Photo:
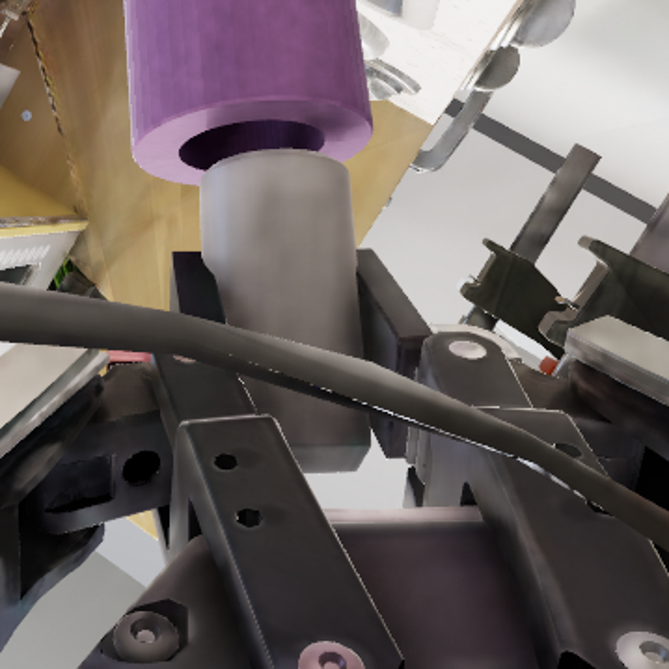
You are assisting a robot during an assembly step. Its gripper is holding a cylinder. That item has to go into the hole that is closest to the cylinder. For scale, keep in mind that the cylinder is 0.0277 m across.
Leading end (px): (272, 169)
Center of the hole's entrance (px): (251, 148)
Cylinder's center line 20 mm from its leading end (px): (278, 274)
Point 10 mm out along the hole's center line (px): (255, 197)
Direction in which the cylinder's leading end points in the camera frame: [-0.01, -0.96, 0.26]
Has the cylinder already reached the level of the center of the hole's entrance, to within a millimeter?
No
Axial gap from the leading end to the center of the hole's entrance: 6.7 mm
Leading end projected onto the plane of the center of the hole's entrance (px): (269, 136)
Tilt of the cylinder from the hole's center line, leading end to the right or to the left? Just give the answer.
Right
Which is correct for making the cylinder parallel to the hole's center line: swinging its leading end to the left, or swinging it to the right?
Left
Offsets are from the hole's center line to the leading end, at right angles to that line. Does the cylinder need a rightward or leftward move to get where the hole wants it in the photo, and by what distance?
Leftward, 3.7 mm
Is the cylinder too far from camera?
No
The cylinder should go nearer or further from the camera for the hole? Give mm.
Further, 5.6 mm.
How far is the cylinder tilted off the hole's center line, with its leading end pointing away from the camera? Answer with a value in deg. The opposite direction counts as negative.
-1
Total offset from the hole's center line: 6.7 mm
